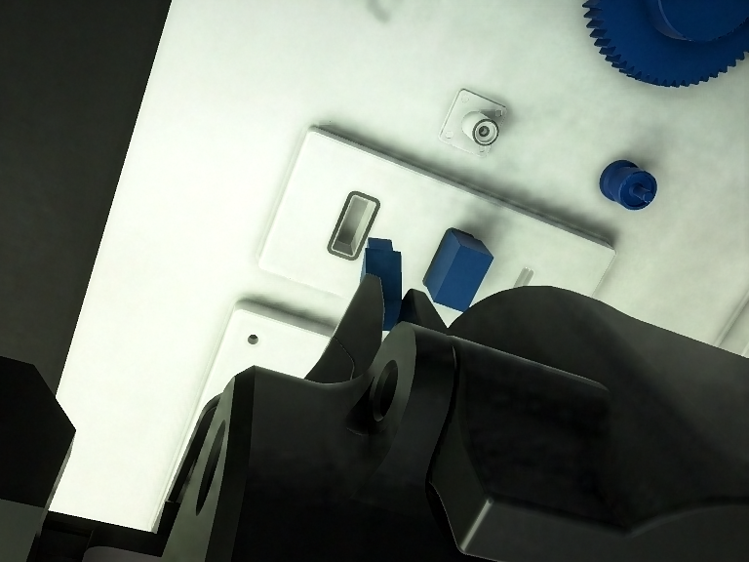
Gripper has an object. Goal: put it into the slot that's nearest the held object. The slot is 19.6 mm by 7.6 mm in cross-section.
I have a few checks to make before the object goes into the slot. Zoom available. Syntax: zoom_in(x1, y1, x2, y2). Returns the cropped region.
zoom_in(280, 120, 470, 310)
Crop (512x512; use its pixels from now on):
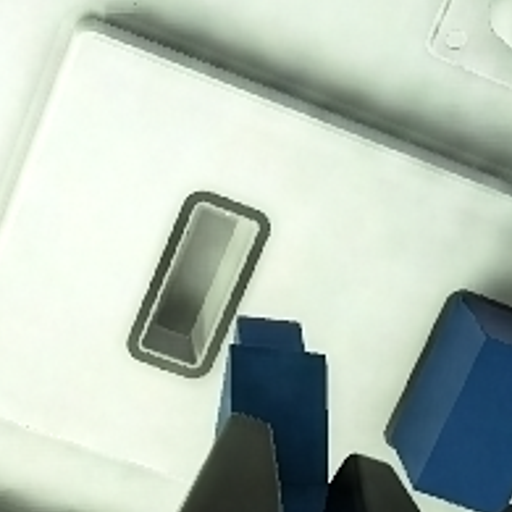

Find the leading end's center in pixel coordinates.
(256, 394)

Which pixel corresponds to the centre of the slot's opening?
(198, 286)

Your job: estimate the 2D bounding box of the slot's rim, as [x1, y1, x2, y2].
[140, 203, 256, 366]

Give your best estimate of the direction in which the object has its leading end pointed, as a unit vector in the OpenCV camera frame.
[-0.06, -0.50, 0.87]

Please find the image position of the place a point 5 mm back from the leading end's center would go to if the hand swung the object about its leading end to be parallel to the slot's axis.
(261, 411)

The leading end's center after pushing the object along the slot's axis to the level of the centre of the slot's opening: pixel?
(225, 294)

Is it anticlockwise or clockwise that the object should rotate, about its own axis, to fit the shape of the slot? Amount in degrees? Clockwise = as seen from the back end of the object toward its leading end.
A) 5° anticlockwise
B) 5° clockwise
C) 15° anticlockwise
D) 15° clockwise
D

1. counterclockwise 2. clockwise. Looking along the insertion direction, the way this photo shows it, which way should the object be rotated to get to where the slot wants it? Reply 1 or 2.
2

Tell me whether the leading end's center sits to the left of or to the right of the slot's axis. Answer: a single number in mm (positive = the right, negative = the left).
3

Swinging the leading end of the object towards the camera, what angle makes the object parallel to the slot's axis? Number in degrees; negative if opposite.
-6

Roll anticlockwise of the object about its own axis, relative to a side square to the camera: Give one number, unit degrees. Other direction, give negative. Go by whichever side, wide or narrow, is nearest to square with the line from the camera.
-15

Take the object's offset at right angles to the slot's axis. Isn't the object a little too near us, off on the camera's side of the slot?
No

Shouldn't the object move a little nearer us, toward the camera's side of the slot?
Yes
